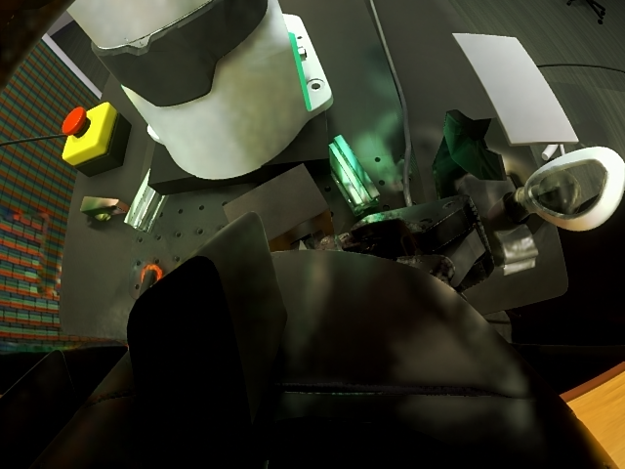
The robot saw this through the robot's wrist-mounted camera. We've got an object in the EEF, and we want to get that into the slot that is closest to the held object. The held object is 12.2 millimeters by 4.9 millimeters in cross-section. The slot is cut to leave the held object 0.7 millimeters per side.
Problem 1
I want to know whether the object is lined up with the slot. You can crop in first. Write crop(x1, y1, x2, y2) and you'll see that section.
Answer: crop(260, 170, 360, 270)
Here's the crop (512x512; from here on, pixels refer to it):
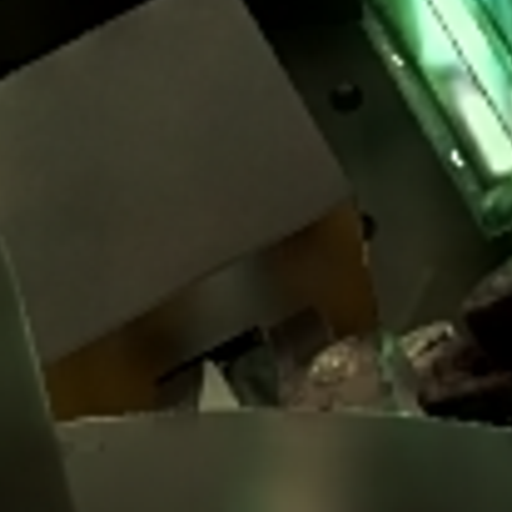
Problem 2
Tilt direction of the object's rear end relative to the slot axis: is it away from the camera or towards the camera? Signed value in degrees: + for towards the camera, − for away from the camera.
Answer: -5
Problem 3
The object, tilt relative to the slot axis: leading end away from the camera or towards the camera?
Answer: towards
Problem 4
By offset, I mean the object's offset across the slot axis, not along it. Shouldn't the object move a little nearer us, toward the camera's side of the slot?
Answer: No
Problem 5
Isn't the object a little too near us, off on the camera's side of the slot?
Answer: Yes
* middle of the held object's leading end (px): [250, 351]
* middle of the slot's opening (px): [208, 360]
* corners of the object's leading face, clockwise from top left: [210, 367], [287, 325], [290, 334], [215, 375]
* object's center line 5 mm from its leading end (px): [269, 386]
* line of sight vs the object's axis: 77 deg
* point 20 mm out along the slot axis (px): [282, 500]
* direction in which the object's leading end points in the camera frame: [-0.46, -0.85, 0.24]
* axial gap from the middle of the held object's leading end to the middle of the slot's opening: 2.5 mm
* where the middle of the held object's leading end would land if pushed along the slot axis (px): [241, 333]
